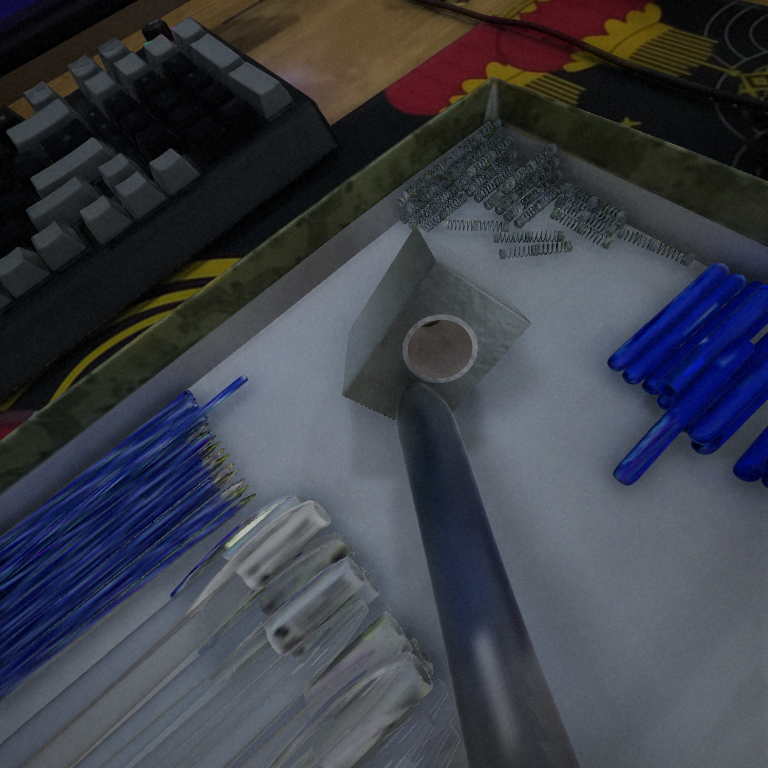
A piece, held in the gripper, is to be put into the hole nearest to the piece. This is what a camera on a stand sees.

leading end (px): (415, 391)
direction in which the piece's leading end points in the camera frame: [-0.11, -0.60, 0.79]
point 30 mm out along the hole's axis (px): (467, 431)
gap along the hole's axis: 0.3 cm
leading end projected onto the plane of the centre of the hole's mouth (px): (414, 384)
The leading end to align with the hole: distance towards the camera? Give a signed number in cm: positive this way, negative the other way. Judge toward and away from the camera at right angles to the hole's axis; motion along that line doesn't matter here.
0.8
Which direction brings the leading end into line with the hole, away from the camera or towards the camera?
towards
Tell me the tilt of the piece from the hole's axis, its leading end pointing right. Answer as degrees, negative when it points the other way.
-3.2
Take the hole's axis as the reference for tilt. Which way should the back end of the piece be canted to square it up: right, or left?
It should be canted left.
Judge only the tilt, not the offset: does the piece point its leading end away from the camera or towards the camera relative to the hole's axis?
towards
